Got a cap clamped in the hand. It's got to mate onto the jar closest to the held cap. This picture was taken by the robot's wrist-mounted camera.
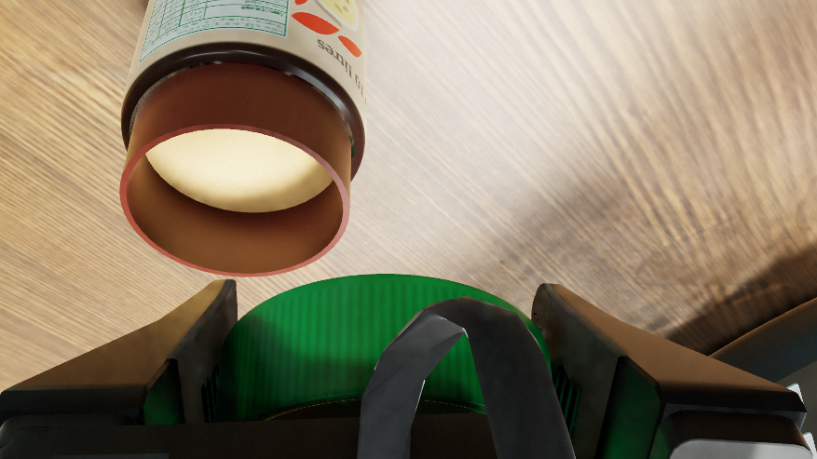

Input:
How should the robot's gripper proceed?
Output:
Move the cap 36.4 mm left and 17.7 mm farther from the camera. Then slide it straight on.
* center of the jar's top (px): (235, 208)
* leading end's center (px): (384, 370)
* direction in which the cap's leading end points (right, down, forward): [0.00, -0.80, 0.60]
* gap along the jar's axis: 57.7 mm
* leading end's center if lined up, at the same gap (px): (211, 404)
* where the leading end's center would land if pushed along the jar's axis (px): (382, 169)
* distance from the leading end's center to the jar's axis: 40.5 mm
